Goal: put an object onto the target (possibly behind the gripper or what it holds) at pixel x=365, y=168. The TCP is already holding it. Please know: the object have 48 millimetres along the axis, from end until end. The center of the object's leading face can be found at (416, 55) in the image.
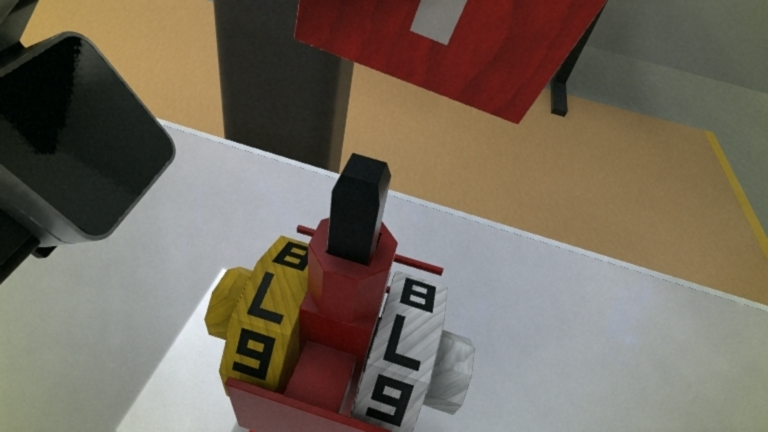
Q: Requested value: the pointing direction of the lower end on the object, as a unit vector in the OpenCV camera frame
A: [-0.29, 0.59, 0.76]
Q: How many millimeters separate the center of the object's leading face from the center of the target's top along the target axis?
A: 30 mm
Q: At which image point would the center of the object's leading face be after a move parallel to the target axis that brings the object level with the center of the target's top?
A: (390, 179)
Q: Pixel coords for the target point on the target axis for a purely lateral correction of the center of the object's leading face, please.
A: (383, 43)
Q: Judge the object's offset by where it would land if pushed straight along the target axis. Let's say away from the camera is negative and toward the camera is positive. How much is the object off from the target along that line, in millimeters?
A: +2 mm
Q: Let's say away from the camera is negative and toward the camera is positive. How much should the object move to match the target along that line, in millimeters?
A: -2 mm
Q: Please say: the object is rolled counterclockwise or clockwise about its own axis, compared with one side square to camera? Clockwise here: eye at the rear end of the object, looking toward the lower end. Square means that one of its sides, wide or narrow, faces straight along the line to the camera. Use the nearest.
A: counterclockwise
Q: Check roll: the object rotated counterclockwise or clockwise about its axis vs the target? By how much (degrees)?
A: counterclockwise, 10°
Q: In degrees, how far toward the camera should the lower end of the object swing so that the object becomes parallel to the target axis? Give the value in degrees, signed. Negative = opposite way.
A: 4
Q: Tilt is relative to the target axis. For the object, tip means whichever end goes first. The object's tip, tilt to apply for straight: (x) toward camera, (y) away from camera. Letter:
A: x
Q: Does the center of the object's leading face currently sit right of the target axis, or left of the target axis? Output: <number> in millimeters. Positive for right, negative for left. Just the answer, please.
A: 6
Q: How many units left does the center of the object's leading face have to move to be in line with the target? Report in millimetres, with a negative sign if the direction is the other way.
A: 6
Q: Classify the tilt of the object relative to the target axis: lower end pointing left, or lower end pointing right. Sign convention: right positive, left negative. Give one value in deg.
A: -9
